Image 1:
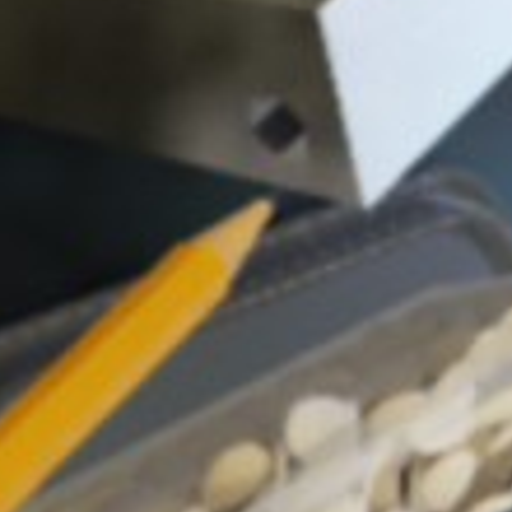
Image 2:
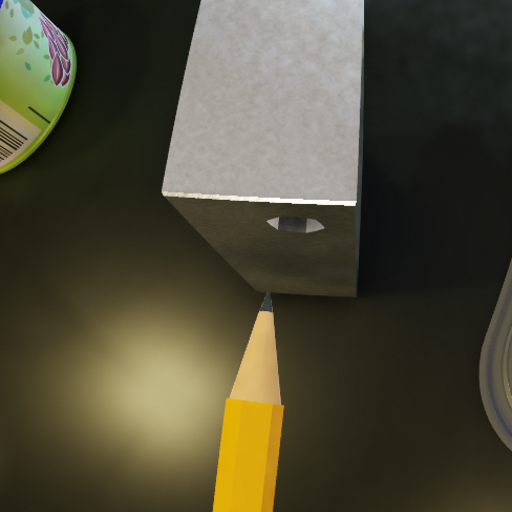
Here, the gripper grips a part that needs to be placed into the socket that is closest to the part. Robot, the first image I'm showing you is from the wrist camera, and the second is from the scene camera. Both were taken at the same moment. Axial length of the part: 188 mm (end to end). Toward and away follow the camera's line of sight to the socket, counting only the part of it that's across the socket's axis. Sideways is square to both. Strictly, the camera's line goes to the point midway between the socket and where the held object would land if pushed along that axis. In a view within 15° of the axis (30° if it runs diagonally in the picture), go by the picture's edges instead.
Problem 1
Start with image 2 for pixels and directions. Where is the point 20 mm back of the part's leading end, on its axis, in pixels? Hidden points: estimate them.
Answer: (252, 429)

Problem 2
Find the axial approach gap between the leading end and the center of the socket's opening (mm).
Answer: 13.6

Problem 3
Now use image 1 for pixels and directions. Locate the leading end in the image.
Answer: (279, 192)

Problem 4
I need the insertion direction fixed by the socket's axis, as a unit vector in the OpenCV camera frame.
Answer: [0.65, -0.63, 0.42]

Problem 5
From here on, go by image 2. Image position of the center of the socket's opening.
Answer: (295, 224)

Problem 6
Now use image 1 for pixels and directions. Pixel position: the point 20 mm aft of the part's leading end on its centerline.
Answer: (183, 287)

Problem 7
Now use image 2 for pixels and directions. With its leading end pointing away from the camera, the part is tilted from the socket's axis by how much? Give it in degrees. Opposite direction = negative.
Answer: 3

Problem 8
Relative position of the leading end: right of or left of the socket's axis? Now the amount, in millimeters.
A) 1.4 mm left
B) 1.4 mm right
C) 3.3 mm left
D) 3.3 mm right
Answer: C

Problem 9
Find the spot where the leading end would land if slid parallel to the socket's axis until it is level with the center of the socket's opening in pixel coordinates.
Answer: (276, 203)

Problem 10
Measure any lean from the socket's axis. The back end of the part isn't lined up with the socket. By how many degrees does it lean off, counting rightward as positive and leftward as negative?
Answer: -2°

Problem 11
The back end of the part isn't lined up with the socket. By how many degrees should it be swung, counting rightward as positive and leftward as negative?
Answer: +2°

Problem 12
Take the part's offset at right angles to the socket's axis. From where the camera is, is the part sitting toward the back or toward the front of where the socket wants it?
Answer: front

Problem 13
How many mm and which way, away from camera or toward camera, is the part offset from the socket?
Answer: 10.4 mm toward the camera.

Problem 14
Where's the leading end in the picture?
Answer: (268, 292)

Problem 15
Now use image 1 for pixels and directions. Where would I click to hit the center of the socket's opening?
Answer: (278, 128)

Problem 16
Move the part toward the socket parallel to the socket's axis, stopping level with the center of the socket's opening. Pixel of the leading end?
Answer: (342, 132)

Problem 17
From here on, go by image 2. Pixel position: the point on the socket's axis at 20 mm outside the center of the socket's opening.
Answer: (286, 343)

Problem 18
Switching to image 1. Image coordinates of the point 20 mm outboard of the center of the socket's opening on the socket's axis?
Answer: (183, 214)
